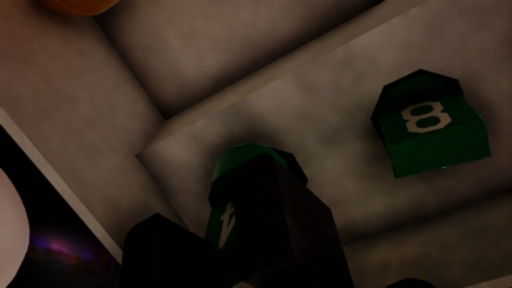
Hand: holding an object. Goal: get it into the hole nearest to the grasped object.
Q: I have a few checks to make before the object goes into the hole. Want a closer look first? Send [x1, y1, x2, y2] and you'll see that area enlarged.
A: [160, 60, 340, 240]
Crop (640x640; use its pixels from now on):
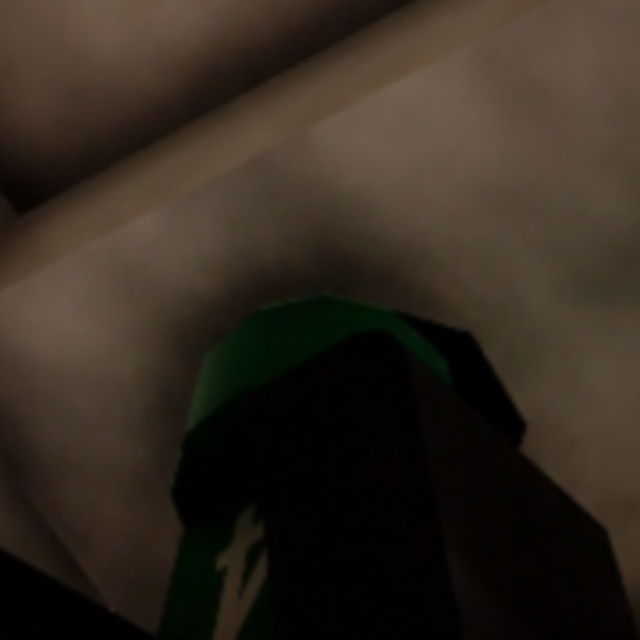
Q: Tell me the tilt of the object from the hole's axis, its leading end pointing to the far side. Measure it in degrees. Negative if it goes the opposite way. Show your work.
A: If it were straight, the object would be seen about 31° from end-on
It's seen about 34° from end-on
Its tail end leans 34 - 31 = 3° to the far side, so its leading end points to the near side
Answer: -3
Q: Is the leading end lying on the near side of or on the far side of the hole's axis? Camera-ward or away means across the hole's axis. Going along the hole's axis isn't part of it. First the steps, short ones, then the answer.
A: Leading end at x=329, y=393, hole at x=379, y=431
Gap along the axis ≈ 3.3 mm
Pushed straight in, it lands at x=337, y=367
Its miss has a component of 49.1 px to the near side
Scale that way ≈ 13.27 px/mm
Offset = 49.1 / 13.27 = 3.7 mm
Answer: Near side
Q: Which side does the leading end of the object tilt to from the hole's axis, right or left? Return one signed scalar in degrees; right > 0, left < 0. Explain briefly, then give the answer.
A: Leading end at x=329, y=393
10 mm back along its center line: x=316, y=491
If it were straight, that would be at x=300, y=481
The difference has a component of 18.7 px right
At about 17.82 px/mm, that's 18.7 / 17.82 = 1.0 mm
Its tail end leans asin(1.0 / 10) = 6° that way, so its leading end points left
Answer: -6
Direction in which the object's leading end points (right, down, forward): [0.06, -0.50, 0.87]
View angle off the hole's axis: 32 degrees
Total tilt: 6 degrees
